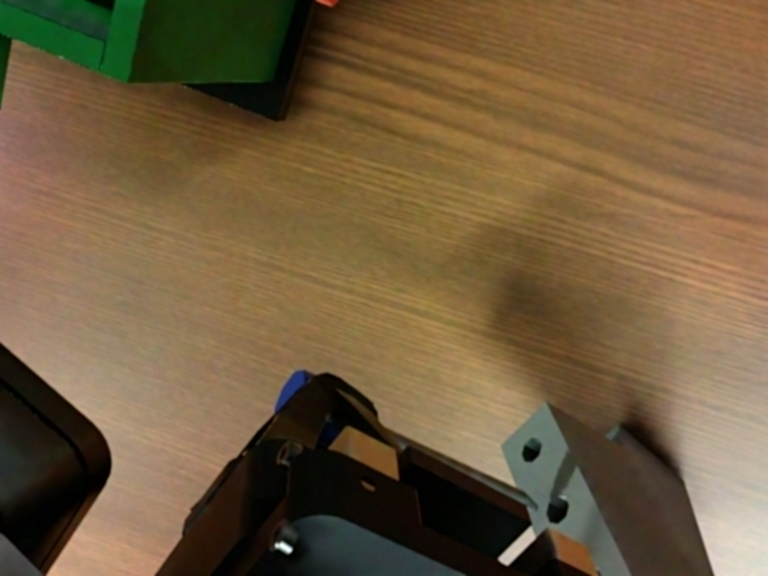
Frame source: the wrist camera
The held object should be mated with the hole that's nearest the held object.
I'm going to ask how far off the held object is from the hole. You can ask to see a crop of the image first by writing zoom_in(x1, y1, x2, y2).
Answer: zoom_in(510, 460, 610, 560)
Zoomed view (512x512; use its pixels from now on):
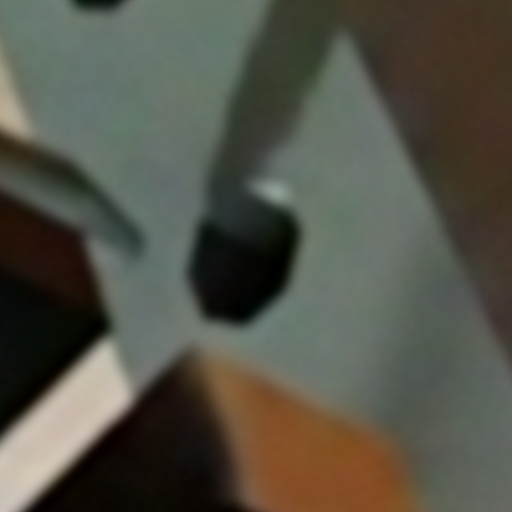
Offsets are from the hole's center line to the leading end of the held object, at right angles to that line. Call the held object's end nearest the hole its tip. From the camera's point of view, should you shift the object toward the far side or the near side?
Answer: The near side
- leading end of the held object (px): [133, 249]
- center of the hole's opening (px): [242, 254]
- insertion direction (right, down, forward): [0.78, 0.47, 0.42]
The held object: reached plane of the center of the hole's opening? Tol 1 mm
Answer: no
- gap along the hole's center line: 4 mm
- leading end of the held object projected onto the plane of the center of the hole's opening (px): [182, 274]
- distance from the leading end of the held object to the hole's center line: 5 mm
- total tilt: 3°
